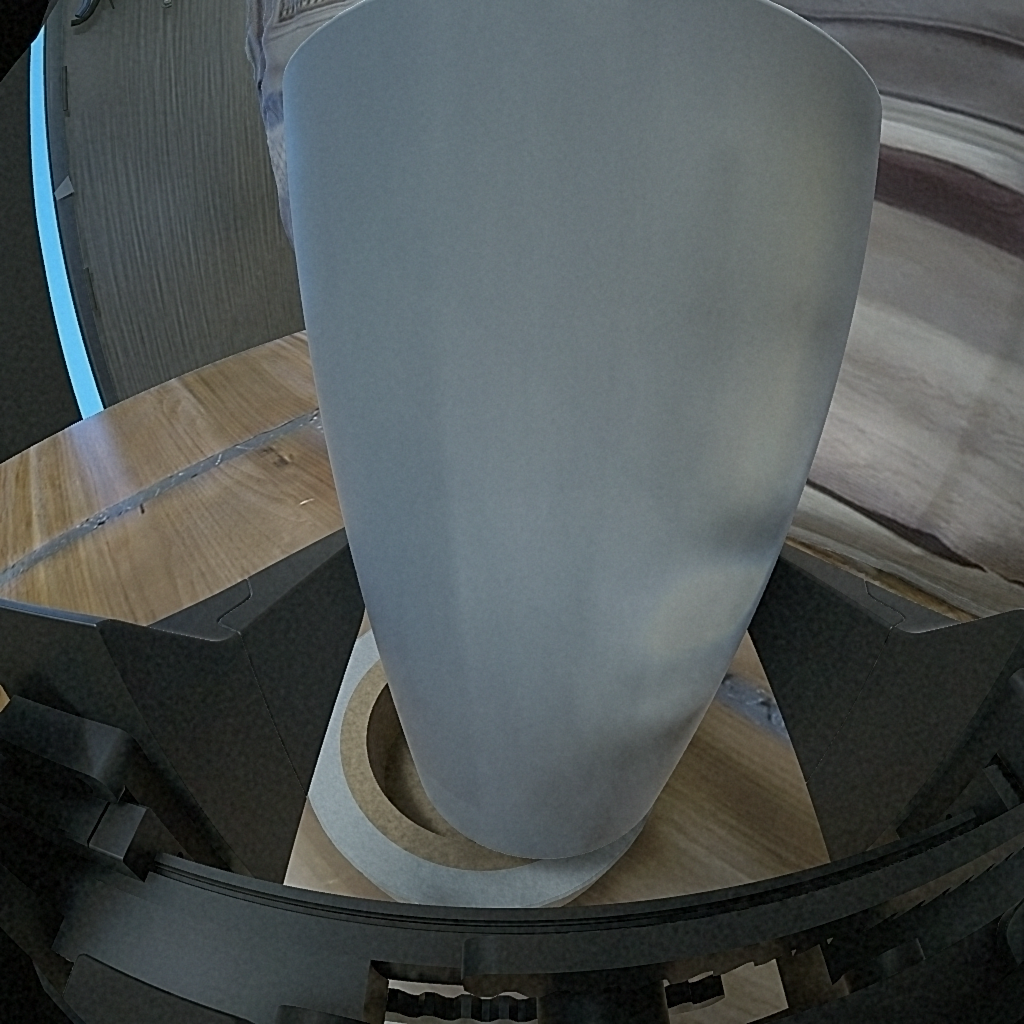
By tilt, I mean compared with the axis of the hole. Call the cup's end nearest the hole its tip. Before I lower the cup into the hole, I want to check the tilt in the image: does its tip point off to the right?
Yes
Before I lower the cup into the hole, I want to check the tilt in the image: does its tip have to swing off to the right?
No
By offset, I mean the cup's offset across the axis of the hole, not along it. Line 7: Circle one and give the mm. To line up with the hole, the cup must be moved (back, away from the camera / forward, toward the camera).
Back, away from the camera, 13.0 mm
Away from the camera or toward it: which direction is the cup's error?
Toward the camera.
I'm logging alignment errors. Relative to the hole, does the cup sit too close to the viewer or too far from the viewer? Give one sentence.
It sits too close to the viewer.
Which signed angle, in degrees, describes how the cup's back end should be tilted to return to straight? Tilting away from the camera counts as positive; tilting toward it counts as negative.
-10°
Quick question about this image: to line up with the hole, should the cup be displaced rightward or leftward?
It should be displaced leftward.
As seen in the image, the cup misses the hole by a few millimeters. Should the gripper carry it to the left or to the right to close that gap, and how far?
To the left, 18.8 mm
